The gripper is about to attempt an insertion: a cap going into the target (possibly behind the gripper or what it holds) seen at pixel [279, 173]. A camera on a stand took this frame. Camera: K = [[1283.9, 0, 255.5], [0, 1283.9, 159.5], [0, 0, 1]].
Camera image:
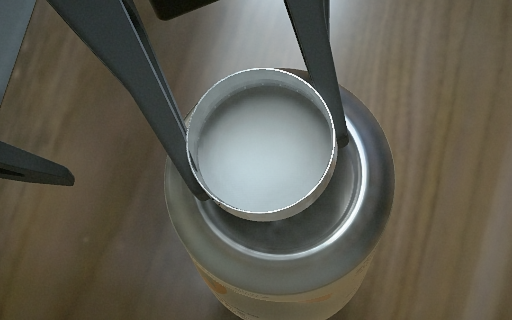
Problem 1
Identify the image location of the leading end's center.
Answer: (266,154)
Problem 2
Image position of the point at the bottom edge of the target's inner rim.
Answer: (279,252)
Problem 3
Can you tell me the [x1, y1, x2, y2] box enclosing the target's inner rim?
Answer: [200, 96, 359, 252]
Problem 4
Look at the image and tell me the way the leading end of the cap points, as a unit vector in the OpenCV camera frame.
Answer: [0.11, 0.21, 0.97]
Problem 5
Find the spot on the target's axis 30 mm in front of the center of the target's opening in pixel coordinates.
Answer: (277,150)
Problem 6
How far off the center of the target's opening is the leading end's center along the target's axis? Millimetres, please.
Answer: Hard to tell when looking along the axis: probably 0 to 25 mm. A side view would settle it.
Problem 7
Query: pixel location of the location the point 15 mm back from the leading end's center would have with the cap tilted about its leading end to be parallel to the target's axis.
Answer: (265,141)
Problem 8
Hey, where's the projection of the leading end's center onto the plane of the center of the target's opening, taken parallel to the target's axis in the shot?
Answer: (268,164)
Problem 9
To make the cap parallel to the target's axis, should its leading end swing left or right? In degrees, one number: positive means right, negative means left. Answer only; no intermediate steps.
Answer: -5
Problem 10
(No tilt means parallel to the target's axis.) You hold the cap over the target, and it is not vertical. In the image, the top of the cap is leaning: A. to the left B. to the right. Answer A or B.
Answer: A
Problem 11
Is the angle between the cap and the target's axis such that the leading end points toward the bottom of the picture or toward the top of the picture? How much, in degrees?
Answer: 0°
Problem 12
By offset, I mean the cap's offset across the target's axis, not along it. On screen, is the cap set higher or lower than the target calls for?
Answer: higher
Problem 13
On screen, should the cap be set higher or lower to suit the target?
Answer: lower
